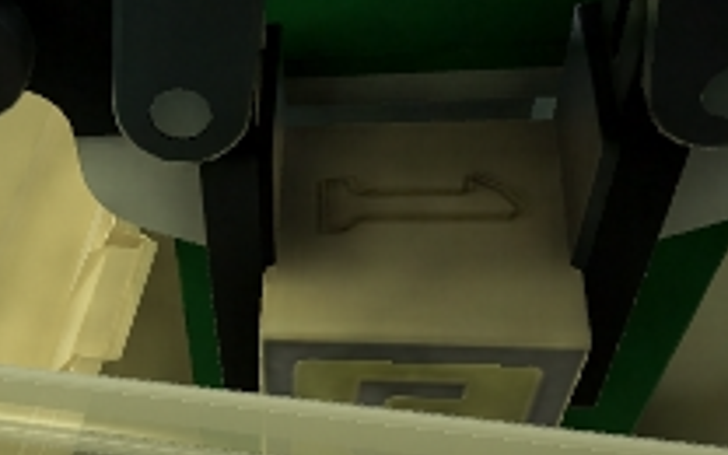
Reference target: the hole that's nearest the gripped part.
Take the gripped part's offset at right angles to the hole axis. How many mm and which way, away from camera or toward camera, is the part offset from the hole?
2 mm toward the camera.
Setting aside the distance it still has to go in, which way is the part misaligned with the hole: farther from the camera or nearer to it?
Nearer
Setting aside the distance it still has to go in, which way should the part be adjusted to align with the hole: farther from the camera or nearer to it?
Farther
